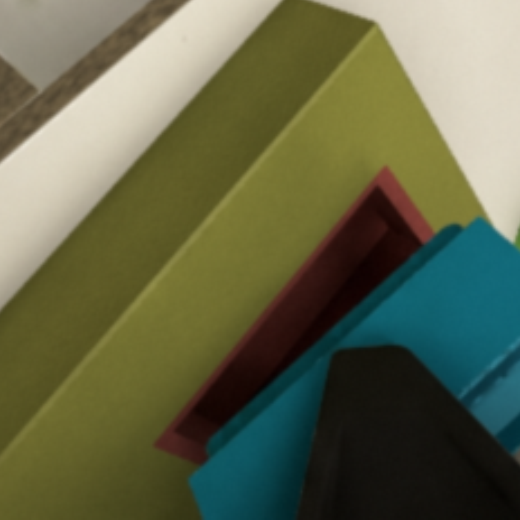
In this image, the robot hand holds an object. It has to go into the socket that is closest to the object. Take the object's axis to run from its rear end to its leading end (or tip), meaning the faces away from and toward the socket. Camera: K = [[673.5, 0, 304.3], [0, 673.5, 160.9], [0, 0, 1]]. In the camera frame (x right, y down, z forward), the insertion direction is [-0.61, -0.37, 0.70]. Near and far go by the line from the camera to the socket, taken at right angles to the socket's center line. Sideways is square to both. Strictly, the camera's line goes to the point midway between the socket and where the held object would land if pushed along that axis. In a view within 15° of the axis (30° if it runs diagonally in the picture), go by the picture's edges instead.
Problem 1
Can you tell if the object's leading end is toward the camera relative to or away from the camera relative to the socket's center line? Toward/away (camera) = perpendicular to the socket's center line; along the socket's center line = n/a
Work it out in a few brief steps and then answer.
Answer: Leading end at (359, 358), socket at (315, 332)
Gap along the axis ≈ 22.6 mm
Pushed straight in, it lands at (286, 294)
Its miss has a component of 47.1 px toward the camera
Scale that way ≈ 2.87 px/mm
Offset = 47.1 / 2.87 = 16.4 mm
Final answer: toward
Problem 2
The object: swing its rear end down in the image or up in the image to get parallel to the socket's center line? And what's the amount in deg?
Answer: 12° up
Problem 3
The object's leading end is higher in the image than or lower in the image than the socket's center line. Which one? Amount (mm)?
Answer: 1.9 mm higher
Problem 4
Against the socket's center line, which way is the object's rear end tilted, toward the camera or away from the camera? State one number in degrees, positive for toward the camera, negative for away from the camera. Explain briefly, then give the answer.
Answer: Leading end at (359, 358)
10 mm back along its center line: (390, 400)
If it were straight, that would be at (398, 392)
The difference has a component of 0.2 px toward the camera
At about 2.84 px/mm, that's 0.2 / 2.84 = 0.1 mm
Its rear end leans asin(0.1 / 10) = 1° that way, so its leading end points away from the camera
Final answer: 1
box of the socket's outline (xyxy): [172, 183, 430, 469]
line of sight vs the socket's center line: 55°
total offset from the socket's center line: 16.5 mm
